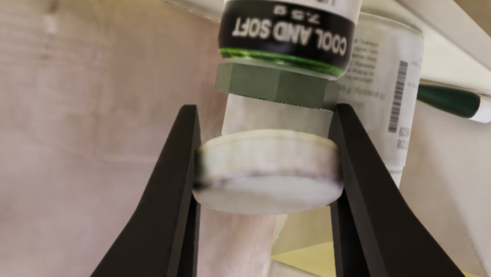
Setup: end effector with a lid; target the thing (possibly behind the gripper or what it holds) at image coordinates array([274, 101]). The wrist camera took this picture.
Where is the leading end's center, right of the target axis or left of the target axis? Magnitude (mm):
right, 0.5 mm

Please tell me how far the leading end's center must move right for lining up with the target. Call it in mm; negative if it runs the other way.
-0.5

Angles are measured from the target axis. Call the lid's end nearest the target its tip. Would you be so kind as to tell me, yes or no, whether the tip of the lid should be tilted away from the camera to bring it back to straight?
No

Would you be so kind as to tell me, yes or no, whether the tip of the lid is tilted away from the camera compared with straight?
Yes

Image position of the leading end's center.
[266, 157]

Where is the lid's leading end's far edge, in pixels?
[268, 180]

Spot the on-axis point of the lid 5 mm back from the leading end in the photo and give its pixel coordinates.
[267, 179]

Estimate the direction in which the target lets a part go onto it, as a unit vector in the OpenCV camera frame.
[0.18, -0.98, -0.08]

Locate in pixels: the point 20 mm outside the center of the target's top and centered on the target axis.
[258, 188]

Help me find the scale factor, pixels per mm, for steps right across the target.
4.5

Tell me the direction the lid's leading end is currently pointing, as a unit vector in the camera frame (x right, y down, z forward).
[-0.02, -0.93, 0.36]

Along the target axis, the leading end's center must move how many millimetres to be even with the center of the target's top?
12.4 mm

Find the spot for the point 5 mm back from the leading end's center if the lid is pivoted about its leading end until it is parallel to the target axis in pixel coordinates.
[262, 179]

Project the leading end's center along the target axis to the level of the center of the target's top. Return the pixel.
[276, 101]

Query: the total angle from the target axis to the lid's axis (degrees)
28°
